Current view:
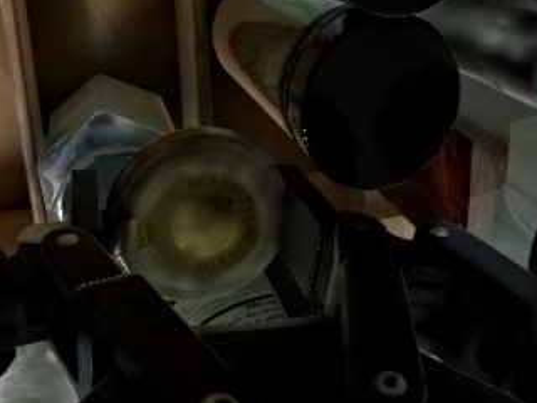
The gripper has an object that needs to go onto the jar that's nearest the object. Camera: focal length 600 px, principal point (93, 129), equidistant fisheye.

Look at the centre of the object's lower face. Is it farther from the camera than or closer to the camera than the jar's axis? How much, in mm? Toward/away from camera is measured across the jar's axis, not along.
5.4 mm closer

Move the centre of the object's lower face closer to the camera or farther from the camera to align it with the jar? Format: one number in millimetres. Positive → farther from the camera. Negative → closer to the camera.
5.4

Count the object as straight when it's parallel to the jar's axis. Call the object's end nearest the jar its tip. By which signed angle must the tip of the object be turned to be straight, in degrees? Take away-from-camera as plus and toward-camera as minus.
-3°

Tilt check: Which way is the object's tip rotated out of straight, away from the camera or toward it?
The tip is rotated 3° away from the camera.
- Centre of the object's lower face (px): (196, 214)
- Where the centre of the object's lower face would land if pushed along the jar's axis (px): (184, 183)
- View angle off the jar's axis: 28°
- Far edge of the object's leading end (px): (215, 289)
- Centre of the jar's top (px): (121, 217)
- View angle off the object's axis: 27°
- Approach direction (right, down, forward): [-0.04, -0.33, 0.94]
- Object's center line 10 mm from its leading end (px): (204, 230)
